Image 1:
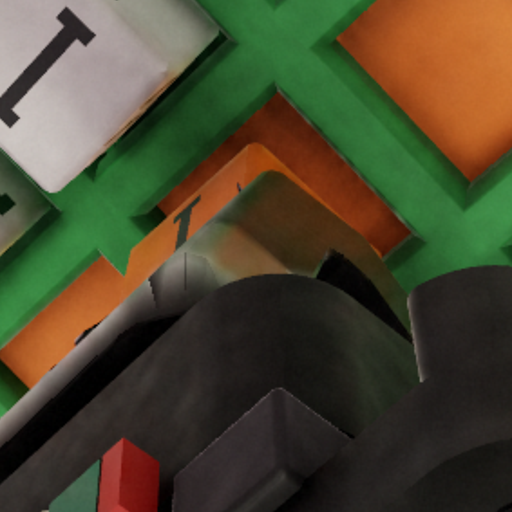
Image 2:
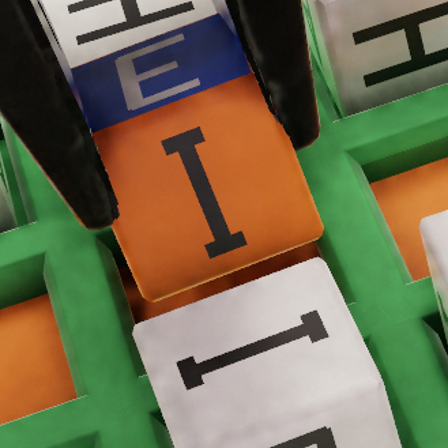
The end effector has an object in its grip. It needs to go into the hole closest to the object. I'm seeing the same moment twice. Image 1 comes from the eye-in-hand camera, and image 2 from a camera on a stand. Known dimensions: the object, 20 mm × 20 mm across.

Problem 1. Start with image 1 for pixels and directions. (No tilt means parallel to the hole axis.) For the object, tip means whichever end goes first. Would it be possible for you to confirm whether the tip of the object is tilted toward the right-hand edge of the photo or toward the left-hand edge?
It is tilted toward the left-hand edge.

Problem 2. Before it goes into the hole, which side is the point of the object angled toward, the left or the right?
It's angled toward the left.

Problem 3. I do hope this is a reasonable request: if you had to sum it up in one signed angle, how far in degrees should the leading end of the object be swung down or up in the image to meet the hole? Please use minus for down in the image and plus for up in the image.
-8°

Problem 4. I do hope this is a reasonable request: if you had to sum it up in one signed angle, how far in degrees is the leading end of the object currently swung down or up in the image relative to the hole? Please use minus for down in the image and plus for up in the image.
+8°

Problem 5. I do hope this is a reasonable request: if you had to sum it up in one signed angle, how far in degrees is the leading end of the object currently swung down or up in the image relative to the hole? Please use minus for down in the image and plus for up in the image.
+8°

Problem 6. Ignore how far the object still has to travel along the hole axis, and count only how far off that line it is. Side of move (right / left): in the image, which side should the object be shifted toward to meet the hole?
Right

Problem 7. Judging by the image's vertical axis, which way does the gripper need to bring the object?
Up

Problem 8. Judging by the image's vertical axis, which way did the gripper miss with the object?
Down

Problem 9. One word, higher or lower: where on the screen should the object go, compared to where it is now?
higher
